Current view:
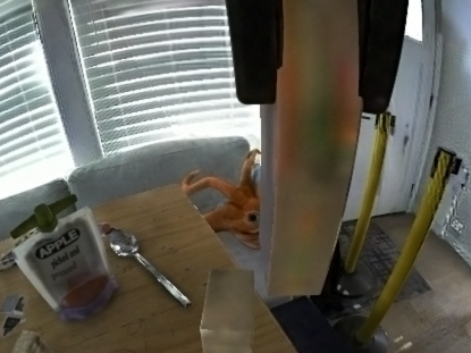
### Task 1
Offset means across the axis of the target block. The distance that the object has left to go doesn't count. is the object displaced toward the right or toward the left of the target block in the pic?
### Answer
toward the right
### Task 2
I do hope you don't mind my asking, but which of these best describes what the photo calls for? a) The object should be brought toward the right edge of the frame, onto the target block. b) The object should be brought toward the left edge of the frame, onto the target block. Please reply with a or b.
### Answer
b
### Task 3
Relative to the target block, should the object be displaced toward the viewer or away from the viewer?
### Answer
Toward the viewer
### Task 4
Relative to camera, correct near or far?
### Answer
Near
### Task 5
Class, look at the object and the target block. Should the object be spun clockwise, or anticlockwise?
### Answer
clockwise
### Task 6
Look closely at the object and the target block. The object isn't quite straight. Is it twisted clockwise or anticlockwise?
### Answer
anticlockwise
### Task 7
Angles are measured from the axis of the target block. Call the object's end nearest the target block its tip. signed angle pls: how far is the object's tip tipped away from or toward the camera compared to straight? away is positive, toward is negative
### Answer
+2°
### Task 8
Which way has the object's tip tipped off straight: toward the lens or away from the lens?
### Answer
Away from the lens, by 2°.
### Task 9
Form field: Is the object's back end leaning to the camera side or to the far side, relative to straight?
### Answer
The back end leans 2° to the camera side.
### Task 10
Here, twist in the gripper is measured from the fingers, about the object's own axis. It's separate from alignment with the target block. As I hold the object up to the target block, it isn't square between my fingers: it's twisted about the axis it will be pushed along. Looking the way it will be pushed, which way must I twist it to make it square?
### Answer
Clockwise
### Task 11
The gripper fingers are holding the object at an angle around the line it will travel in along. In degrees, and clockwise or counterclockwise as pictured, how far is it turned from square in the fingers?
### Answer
3 degrees, counterclockwise
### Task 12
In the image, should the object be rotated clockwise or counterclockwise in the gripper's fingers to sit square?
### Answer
clockwise
